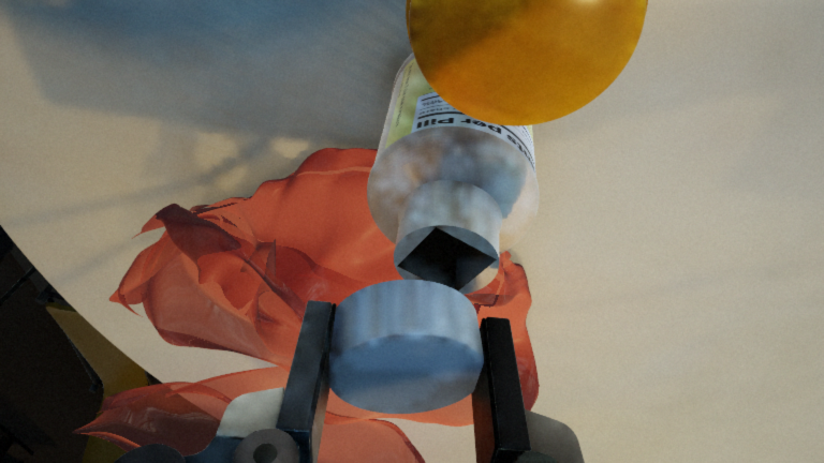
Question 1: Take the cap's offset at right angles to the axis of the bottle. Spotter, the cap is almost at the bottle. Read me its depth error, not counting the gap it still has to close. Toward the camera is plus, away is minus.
-2.9 mm

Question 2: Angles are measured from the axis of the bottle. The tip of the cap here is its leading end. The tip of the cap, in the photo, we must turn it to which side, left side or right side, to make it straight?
right

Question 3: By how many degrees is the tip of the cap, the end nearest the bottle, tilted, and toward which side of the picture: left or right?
10° to the left

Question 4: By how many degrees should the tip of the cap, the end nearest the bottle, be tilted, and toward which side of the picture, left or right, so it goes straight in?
10° to the right

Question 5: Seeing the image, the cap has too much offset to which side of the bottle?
The left
